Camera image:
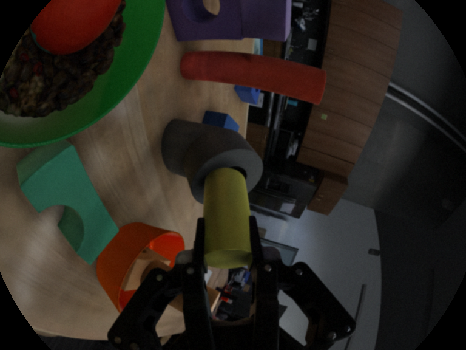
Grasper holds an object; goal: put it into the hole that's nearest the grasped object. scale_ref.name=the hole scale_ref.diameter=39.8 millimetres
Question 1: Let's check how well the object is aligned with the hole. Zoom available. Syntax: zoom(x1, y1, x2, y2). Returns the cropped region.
zoom(170, 140, 330, 300)
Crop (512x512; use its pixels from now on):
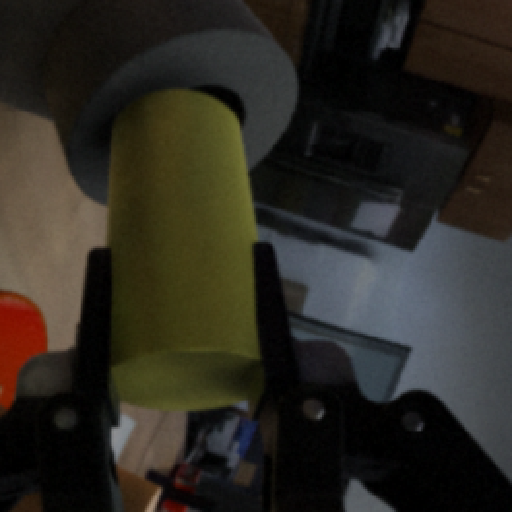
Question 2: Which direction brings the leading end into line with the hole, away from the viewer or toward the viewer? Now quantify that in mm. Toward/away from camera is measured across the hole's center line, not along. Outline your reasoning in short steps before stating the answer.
Leading end at [176, 138], hole at [189, 133]
Gap along the axis ≈ 7.7 mm
Pushed straight in, it lands at [167, 120]
Its miss has a component of 21.9 px toward the viewer
Scale that way ≈ 2.04 px/mm
Offset = 21.9 / 2.04 = 10.7 mm
Final answer: away, 10.7 mm
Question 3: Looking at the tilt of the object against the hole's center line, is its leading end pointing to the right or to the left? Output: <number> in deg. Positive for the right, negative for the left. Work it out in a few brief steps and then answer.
Leading end at [176, 138]
50 mm back along its center line: [182, 288]
If it were straight, that would be at [251, 279]
The difference has a component of 63.2 px to the left
At about 4.14 px/mm, that's 63.2 / 4.14 = 15.3 mm
Its rear end leans asin(15.3 / 50) = 18° that way, so its leading end points to the right
Final answer: +18
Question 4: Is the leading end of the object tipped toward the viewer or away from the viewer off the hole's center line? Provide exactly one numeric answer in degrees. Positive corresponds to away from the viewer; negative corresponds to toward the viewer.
+9
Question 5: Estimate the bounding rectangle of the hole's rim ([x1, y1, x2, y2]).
[130, 85, 245, 175]
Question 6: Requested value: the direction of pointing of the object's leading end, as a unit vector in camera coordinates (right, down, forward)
[-0.06, -0.68, 0.73]
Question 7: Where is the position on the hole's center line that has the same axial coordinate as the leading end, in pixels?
[198, 150]
